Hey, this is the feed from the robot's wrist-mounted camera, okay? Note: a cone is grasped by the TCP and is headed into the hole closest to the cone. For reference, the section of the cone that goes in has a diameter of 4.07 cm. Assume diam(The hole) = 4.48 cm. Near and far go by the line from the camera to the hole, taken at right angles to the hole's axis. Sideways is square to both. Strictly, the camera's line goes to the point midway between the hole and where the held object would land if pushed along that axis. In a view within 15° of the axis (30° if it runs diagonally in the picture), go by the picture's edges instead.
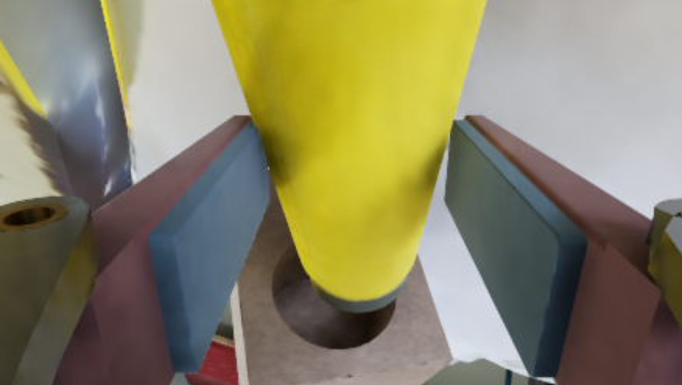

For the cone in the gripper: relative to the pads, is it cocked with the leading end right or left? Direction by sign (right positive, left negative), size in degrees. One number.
2
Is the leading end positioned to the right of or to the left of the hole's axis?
Right
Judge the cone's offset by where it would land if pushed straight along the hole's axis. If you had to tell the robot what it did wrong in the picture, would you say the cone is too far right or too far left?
I'd say it's too far right.
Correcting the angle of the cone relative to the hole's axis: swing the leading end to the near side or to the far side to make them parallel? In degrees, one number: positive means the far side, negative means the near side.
1
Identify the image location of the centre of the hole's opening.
(335, 287)
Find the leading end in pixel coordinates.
(358, 269)
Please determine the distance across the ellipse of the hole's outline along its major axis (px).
127 px
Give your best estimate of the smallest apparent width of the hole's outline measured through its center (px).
113 px
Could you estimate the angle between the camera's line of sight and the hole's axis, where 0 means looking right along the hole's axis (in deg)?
28°
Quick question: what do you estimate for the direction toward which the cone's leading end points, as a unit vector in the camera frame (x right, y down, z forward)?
[0.05, 0.65, 0.75]
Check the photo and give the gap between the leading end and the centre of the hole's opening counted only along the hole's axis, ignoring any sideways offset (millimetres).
14.9 mm
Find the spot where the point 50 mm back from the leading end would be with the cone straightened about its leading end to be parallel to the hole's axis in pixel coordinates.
(404, 175)
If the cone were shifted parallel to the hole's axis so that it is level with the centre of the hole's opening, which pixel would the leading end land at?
(348, 289)
